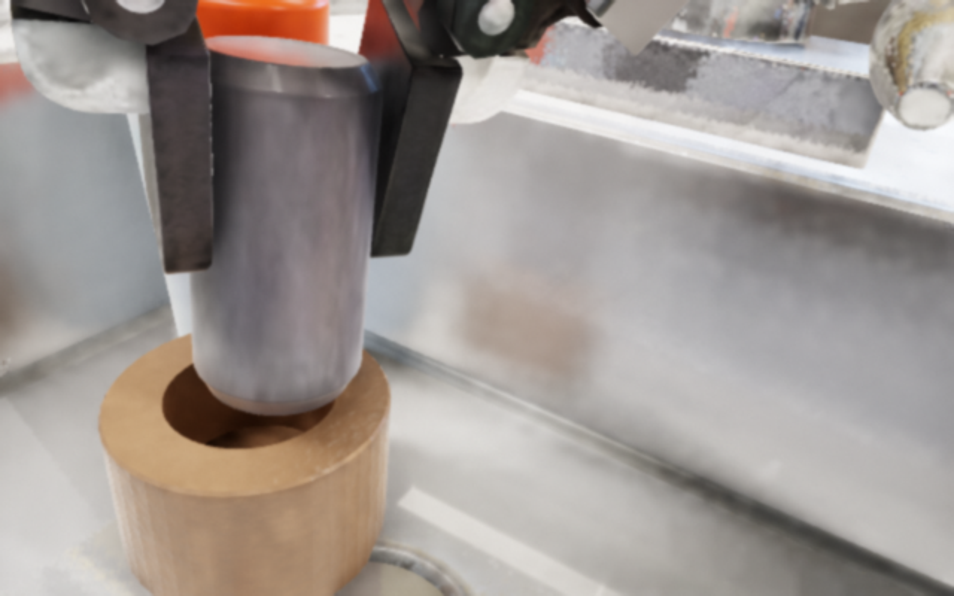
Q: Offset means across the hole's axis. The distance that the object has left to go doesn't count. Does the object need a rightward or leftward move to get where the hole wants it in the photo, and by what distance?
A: Leftward, 4.6 mm
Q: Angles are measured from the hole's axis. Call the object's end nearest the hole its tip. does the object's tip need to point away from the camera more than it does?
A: yes
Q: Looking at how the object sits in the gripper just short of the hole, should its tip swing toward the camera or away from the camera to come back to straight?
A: Its tip should swing 2° away from the camera.
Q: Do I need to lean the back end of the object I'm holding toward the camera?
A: Yes.
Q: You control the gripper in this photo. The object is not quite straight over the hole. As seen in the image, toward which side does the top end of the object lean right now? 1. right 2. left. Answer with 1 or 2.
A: 1
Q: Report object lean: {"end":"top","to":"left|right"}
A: {"end":"top","to":"right"}
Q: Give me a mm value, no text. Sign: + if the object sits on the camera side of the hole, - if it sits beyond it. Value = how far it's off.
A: -2.0
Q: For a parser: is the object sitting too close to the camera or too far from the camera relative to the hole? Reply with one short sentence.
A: It is too far from the camera.
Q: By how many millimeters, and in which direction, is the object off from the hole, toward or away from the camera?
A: 2.0 mm away from the camera
